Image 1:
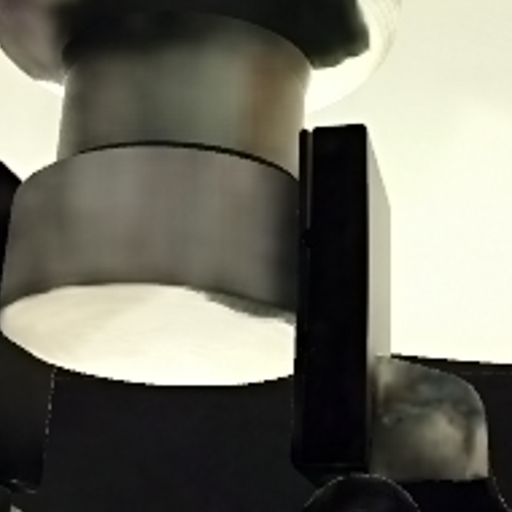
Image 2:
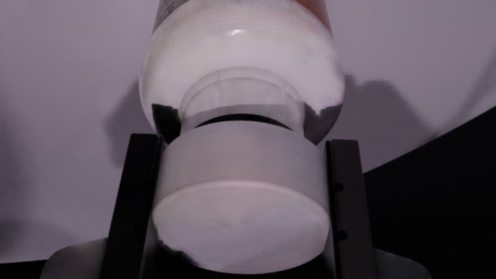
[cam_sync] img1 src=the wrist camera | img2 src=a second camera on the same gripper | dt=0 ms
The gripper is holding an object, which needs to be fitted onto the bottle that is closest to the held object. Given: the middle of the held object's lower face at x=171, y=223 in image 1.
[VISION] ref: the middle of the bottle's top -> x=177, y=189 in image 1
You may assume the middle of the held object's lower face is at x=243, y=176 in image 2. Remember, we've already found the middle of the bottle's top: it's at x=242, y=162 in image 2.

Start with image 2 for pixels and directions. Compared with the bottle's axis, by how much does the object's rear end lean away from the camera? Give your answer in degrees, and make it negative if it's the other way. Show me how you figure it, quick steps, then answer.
If it were straight, the object would be seen about 49° from end-on
It's seen about 55° from end-on
Its rear end leans 55 - 49 = 6° away from the camera, so its leading end points toward the camera
So: 6

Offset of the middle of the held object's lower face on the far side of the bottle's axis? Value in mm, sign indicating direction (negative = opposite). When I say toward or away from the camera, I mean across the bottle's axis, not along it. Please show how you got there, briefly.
Image 2: leading end at x=243, y=176, bottle at x=242, y=162
Image 1: leading end at x=171, y=223, bottle at x=177, y=189
Let g be the gap along the axis, d the offset away from image 2's camera, and s the offset to the right in image 2
s ≈ 0.4 mm
In image 2 it looks 3.4 mm out along the axis: 0.73 g + 0.68 d = 3.4
In image 1 it looks 4.3 mm out along the axis: 0.94 g - 0.31 d + 0.12 s = 4.3
Solving: g = 4.6 mm, d = 0.1 mm
So: 0.1

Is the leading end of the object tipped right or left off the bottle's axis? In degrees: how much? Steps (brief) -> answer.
Leading end at x=243, y=176
10 mm back along its center line: x=242, y=213
If it were straight, that would be at x=243, y=211
The difference has a component of 1.9 px left
At about 4.57 px/mm, that's 1.9 / 4.57 = 0.4 mm
Its rear end leans asin(0.4 / 10) = 2° that way, so its leading end points right
So: 2 degrees right

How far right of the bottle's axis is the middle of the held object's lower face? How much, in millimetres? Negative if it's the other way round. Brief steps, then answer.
Leading end at x=243, y=176, bottle at x=242, y=162
Gap along the axis ≈ 4.5 mm
Pushed straight on, it lands at x=243, y=162
Its miss has a component of 1.7 px right
Scale that way ≈ 4.19 px/mm
Offset = 1.7 / 4.19 = 0.4 mm
So: 0.4
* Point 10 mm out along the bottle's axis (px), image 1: x=172, y=267
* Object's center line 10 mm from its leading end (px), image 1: x=166, y=300
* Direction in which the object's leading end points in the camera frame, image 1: [0.08, -0.93, 0.37]
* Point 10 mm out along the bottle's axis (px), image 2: x=242, y=194
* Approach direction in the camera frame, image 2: [-0.01, -0.70, 0.71]
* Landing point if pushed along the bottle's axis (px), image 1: x=174, y=188

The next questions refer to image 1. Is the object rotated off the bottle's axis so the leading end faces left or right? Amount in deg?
0 degrees
